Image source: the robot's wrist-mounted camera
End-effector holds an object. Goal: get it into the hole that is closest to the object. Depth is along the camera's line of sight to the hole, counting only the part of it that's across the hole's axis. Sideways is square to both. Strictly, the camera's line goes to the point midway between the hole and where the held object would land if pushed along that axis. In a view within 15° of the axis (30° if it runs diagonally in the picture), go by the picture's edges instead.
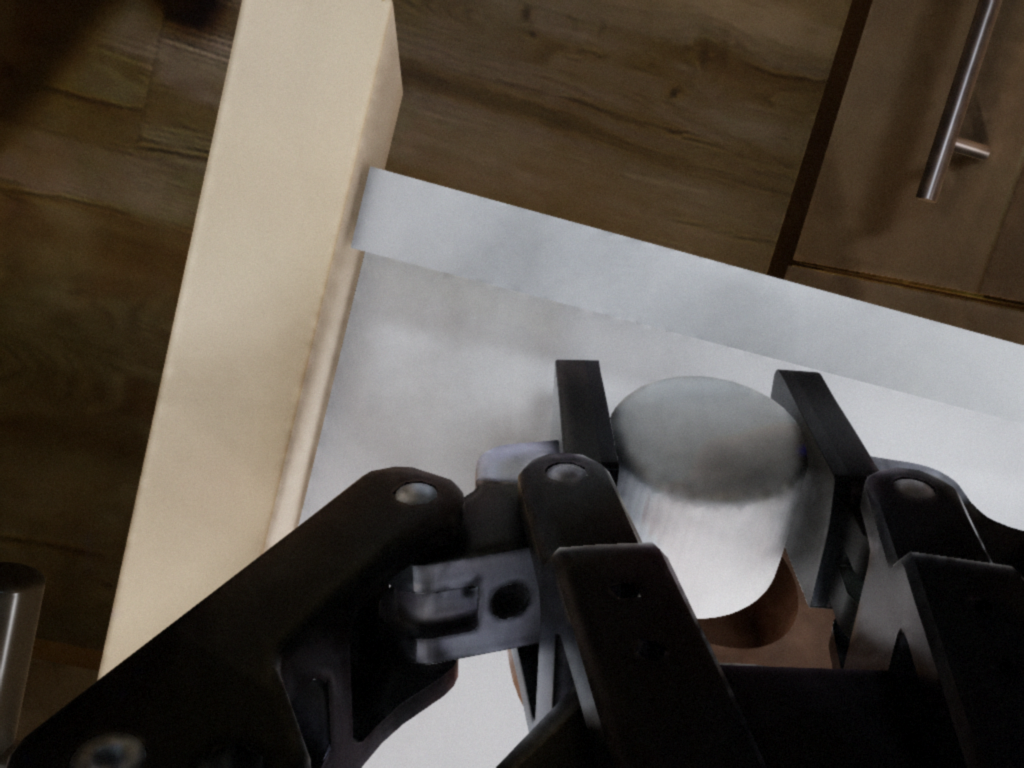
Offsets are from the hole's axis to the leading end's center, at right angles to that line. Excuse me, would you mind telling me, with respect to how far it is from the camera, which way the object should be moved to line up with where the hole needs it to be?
Farther from the camera
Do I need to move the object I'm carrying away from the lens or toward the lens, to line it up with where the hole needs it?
I need to move it away from the lens.
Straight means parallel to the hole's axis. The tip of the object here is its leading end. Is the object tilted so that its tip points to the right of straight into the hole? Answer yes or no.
yes
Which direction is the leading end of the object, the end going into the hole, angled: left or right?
right
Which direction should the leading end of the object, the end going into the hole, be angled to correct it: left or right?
left
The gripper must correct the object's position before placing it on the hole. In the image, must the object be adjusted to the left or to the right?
To the right
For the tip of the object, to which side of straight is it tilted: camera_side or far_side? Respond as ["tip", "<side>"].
["tip", "far_side"]
